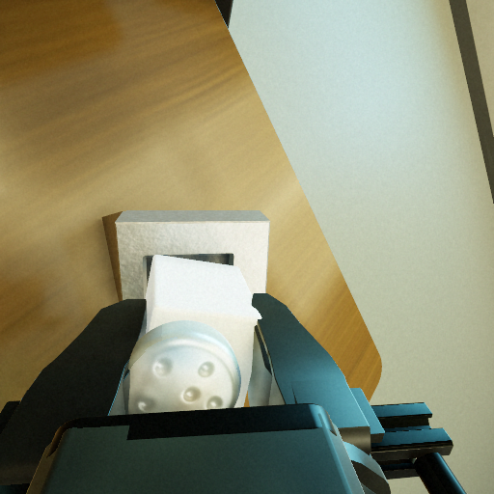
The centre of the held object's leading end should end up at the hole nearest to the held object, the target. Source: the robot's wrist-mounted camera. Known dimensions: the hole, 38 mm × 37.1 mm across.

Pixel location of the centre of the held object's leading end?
(189,301)
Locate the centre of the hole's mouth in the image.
(189,295)
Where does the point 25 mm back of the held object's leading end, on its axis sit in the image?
(191,324)
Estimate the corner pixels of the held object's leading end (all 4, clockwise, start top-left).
(151,253), (239,266), (224,345), (138,337)
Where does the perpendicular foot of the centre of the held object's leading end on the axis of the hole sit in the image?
(189,301)
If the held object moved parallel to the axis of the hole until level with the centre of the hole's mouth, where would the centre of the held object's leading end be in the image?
(189,294)
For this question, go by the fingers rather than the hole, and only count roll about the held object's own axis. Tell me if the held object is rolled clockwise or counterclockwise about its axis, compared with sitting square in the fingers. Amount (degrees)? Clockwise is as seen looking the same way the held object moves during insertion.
clockwise, 9°
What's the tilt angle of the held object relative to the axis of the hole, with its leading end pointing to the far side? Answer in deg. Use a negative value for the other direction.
9
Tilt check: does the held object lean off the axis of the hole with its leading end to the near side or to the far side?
far side
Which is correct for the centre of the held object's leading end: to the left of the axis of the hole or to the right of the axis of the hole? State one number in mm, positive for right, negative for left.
0
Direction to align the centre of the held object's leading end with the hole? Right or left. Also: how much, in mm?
0 mm
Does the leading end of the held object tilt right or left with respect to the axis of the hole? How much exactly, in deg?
left, 1°
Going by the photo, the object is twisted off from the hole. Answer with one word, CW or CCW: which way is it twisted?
CW
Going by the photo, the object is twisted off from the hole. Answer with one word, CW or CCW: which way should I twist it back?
CCW
